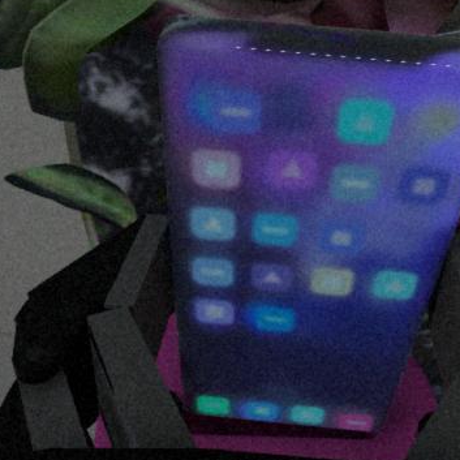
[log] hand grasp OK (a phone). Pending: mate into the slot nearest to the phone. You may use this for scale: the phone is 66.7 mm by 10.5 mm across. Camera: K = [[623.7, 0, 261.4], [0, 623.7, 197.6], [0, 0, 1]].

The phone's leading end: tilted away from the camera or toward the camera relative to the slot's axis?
away
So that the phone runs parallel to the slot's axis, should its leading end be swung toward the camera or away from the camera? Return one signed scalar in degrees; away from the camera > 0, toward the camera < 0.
-2
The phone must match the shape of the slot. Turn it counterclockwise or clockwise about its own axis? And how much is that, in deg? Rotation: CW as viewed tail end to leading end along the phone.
counterclockwise, 2°
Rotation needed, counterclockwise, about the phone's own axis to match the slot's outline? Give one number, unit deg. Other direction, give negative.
2
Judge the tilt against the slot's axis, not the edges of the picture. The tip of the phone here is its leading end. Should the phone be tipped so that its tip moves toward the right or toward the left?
Its tip should move toward the right.
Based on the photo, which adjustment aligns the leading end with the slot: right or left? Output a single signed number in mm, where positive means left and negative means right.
4.8
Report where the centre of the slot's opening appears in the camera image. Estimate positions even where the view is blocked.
[268, 414]
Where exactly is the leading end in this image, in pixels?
[282, 410]
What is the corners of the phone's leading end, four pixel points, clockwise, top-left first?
[189, 387], [378, 406], [379, 434], [184, 415]
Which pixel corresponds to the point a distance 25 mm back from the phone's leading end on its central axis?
[288, 369]
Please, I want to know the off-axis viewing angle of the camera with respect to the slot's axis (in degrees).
30°
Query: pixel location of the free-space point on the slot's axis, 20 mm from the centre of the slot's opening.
[268, 381]
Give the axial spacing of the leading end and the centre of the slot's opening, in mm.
2.6 mm
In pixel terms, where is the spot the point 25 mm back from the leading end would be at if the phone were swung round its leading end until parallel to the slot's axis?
[283, 367]
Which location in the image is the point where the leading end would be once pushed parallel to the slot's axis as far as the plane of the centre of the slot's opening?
[282, 414]
